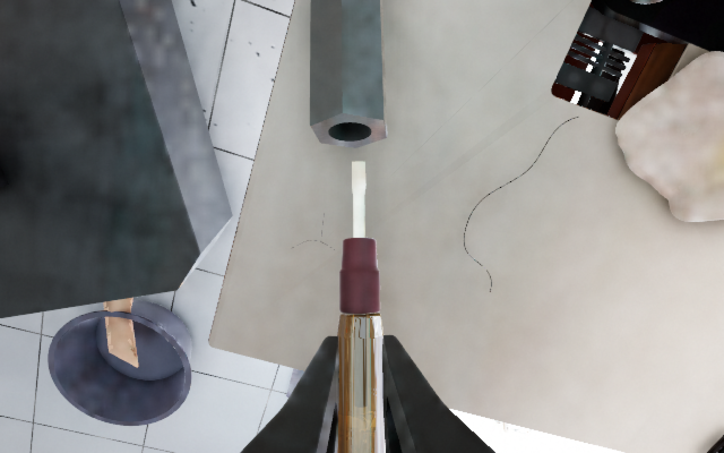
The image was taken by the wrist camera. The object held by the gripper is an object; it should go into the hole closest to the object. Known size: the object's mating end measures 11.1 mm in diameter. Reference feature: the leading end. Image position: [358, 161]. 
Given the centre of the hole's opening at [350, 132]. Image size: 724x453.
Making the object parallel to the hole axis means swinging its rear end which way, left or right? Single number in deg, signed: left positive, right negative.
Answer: 0

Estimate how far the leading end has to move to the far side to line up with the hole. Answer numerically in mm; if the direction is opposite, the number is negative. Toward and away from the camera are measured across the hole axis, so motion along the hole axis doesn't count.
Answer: -3.1

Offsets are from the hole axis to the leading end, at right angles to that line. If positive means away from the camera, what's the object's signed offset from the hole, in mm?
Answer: +3.1 mm

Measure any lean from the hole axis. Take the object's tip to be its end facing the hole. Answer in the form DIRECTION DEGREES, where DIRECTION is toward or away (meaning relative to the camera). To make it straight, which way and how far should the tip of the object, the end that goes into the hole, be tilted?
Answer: away 5

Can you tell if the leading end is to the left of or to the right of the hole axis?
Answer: right

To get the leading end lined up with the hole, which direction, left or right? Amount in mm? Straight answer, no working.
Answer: 2.3 mm left

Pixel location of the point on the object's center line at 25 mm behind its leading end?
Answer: [359, 249]

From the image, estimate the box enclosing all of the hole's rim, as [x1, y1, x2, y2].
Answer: [328, 122, 371, 141]

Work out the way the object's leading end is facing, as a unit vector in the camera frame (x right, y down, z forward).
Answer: [-0.01, -0.99, 0.13]

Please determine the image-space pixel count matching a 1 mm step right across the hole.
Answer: 3.6

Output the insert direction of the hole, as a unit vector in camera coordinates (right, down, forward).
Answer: [-0.02, -0.98, 0.21]

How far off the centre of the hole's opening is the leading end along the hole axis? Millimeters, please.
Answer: 7.6 mm

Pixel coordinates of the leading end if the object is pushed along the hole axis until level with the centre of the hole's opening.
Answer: [358, 136]
